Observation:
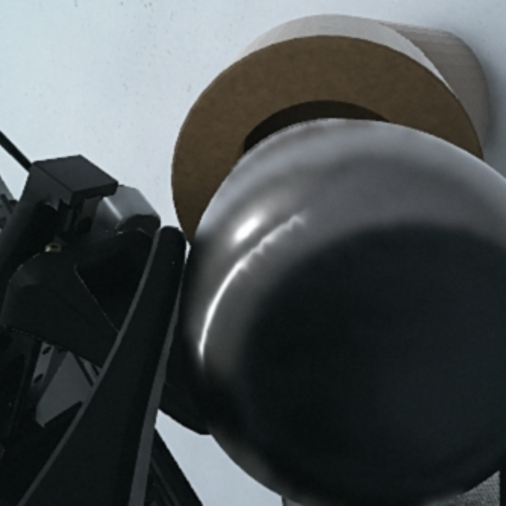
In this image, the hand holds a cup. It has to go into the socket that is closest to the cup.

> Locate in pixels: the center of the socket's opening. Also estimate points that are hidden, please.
[325, 198]

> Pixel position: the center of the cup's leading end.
[330, 241]

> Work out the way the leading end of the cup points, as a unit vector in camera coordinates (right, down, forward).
[-0.10, -0.24, 0.97]

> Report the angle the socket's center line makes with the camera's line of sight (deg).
25 deg

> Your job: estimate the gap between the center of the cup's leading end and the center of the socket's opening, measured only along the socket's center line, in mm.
50.7 mm

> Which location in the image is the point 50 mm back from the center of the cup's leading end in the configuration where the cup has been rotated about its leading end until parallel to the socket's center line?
[325, 359]

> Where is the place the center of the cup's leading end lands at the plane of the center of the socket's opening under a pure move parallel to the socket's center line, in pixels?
[333, 174]

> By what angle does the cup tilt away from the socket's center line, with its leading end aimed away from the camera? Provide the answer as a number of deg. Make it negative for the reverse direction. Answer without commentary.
13

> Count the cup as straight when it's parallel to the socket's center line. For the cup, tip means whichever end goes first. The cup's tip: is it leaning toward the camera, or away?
away

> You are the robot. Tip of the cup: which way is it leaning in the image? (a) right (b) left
b

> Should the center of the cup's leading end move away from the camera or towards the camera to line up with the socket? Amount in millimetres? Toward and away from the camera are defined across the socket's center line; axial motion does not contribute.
Away, 9.9 mm
